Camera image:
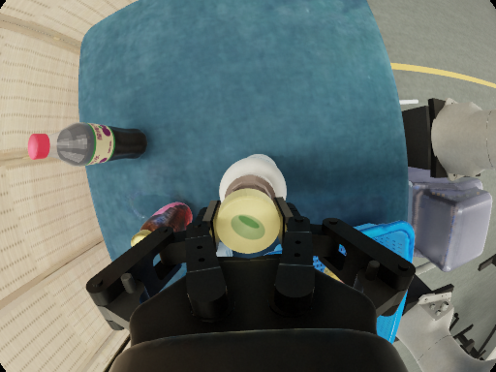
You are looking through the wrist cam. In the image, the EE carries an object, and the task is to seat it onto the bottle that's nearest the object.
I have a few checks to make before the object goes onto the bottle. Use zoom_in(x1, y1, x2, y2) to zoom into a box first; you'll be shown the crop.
zoom_in(200, 180, 300, 280)
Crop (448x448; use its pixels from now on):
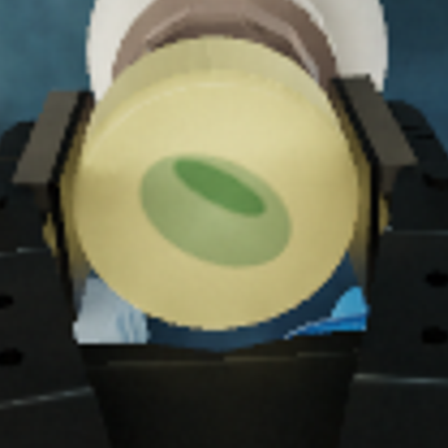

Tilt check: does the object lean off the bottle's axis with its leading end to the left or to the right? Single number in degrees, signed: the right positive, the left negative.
-8

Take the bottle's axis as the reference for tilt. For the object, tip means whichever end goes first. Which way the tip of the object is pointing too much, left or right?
It points too much to the left.

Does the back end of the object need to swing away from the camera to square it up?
No

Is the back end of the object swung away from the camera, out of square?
Yes

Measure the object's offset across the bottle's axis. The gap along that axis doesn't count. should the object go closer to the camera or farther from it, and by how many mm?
closer to the camera, 4 mm

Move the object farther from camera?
No

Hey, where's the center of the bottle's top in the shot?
(217, 116)

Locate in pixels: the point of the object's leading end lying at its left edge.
(88, 127)

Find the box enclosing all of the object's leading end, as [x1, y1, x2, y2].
[85, 34, 341, 270]

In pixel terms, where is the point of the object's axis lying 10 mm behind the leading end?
(215, 187)

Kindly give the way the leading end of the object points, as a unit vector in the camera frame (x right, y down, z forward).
[-0.02, -0.27, 0.96]

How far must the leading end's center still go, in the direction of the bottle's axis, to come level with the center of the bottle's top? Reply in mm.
Hard to tell from this far: probably 0 to 16 mm. A closer look would help.

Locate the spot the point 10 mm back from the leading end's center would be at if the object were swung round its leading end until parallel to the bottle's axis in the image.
(207, 180)

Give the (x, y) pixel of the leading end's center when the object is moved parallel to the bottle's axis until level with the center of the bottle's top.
(218, 140)
